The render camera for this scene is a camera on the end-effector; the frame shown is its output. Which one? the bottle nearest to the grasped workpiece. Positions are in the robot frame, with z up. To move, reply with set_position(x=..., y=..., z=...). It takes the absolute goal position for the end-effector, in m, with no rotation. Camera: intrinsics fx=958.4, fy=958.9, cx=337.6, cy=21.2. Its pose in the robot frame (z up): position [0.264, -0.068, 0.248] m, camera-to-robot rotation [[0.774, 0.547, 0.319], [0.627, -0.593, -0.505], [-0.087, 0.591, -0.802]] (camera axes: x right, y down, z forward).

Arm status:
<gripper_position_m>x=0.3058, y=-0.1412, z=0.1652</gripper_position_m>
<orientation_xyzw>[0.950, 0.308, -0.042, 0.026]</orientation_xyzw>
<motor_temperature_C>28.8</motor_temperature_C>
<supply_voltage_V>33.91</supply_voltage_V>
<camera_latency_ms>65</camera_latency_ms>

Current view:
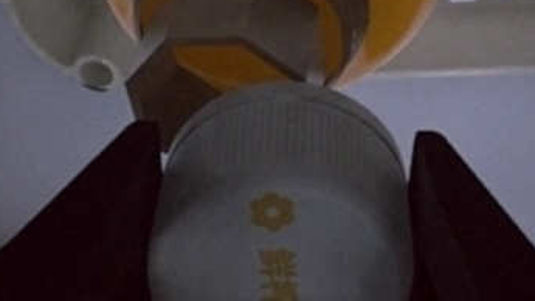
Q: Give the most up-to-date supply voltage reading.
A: 33.91 V
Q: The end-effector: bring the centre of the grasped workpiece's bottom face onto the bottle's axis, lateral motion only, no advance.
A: set_position(x=0.2946, y=-0.1421, z=0.1652)
